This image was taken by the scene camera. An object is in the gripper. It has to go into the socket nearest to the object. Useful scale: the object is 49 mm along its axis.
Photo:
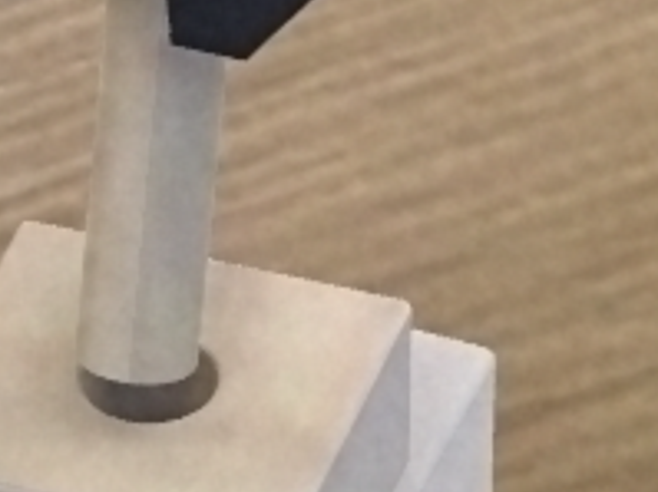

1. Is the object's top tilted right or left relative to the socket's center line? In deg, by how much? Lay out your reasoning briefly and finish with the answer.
Lower end at (136, 358)
20 mm back along its center line: (160, 101)
If it were straight, that would be at (134, 136)
The difference has a component of 26.5 px right
At about 14.36 px/mm, that's 26.5 / 14.36 = 1.8 mm
Its top leans asin(1.8 / 20) = 5° that way, so its lower end points left
So: Right, 5°
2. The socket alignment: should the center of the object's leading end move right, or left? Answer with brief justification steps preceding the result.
Lower end at (136, 358), socket at (149, 376)
Gap along the axis ≈ 2.8 mm
Pushed straight in, it lands at (136, 388)
Its miss has a component of 12.6 px left
Scale that way ≈ 14.05 px/mm
Offset = 12.6 / 14.05 = 0.9 mm
So: Right
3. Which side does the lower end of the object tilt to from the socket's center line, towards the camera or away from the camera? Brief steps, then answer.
Lower end at (136, 358)
20 mm back along its center line: (160, 101)
If it were straight, that would be at (134, 136)
The difference has a component of 42.6 px away from the camera
At about 8.84 px/mm, that's 42.6 / 8.84 = 4.8 mm
Its top leans asin(4.8 / 20) = 14° that way, so its lower end points towards the camera
So: Towards
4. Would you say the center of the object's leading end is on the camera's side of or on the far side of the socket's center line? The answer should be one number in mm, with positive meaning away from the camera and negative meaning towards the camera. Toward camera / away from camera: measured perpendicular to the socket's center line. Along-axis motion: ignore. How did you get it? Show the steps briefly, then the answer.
Lower end at (136, 358), socket at (149, 376)
Gap along the axis ≈ 2.8 mm
Pushed straight in, it lands at (136, 388)
Its miss has a component of 12.3 px towards the camera
Scale that way ≈ 9.01 px/mm
Offset = 12.3 / 9.01 = 1.4 mm
So: -1.4
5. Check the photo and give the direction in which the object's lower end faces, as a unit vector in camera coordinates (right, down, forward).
[-0.08, 0.91, 0.41]
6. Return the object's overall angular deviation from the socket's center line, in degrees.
15°
